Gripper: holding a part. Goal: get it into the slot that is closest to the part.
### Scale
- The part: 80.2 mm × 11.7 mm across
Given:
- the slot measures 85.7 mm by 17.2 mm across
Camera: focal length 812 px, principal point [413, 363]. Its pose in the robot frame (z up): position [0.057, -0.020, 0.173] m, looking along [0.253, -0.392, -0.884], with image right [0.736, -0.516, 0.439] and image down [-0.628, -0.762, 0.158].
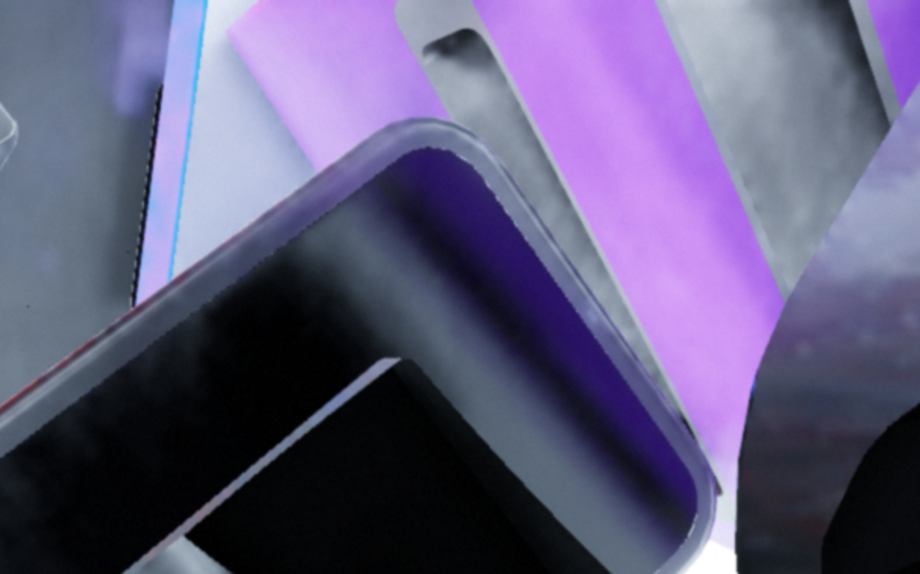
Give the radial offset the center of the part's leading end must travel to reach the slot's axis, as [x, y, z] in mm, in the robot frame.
[0.0, 2.1, -1.9]
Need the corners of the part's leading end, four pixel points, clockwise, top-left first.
[450, 140], [479, 118], [727, 477], [681, 469]
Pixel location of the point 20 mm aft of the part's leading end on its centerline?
[497, 393]
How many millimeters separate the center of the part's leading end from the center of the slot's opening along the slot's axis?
1.7 mm
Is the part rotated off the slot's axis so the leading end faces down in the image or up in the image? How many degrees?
0°
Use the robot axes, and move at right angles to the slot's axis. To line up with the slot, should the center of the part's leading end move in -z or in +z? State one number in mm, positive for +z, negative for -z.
-1.9
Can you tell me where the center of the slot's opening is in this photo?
[583, 291]
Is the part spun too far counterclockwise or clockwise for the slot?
Counterclockwise
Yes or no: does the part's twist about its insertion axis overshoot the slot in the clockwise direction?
No
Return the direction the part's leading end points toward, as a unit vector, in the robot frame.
[1.00, -0.01, -0.01]
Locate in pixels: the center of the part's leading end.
[589, 310]
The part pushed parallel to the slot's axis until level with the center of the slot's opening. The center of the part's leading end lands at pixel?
[597, 303]
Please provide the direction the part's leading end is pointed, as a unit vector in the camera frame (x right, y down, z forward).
[0.74, -0.62, 0.26]
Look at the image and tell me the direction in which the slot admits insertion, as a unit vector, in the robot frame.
[1.00, 0.00, 0.00]
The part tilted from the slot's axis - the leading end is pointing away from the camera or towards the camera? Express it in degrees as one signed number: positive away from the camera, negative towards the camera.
0
